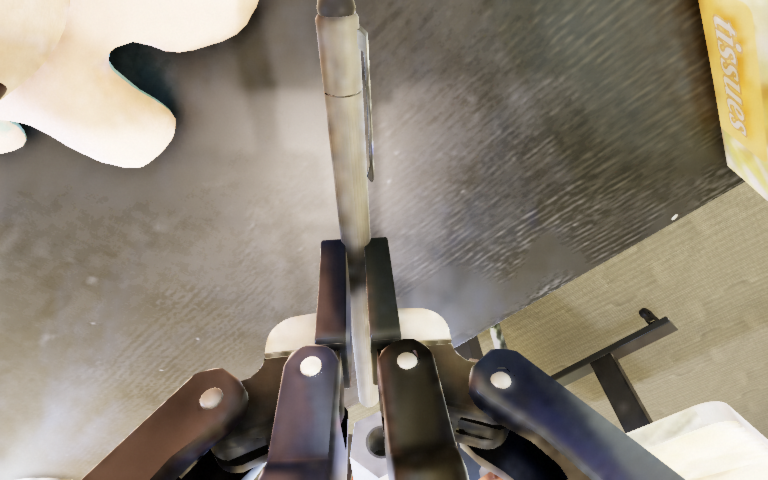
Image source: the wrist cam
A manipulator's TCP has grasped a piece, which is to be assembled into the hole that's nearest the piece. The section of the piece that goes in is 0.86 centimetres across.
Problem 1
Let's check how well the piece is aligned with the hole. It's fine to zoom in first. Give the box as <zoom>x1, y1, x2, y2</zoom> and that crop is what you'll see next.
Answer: <zoom>310, 340, 440, 470</zoom>
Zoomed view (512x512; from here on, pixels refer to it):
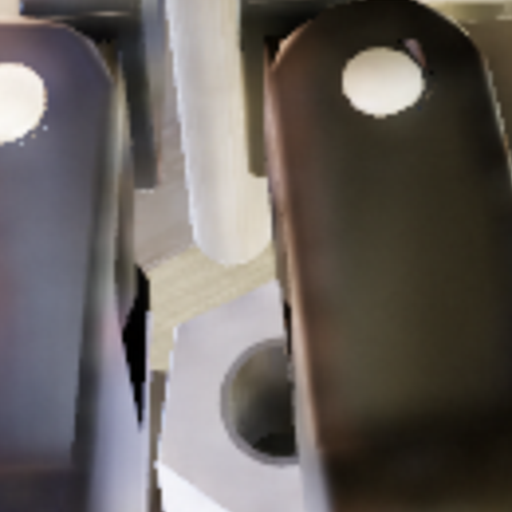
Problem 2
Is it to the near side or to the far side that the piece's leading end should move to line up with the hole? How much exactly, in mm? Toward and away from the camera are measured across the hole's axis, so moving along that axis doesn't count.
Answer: Near side, 5.1 mm
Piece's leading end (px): [233, 231]
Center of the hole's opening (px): [283, 400]
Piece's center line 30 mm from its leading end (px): [219, 74]
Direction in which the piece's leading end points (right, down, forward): [0.02, 0.75, 0.66]
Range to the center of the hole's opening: 22.0 cm
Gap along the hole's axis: 31.2 mm
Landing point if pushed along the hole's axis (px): [243, 360]
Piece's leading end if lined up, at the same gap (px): [277, 272]
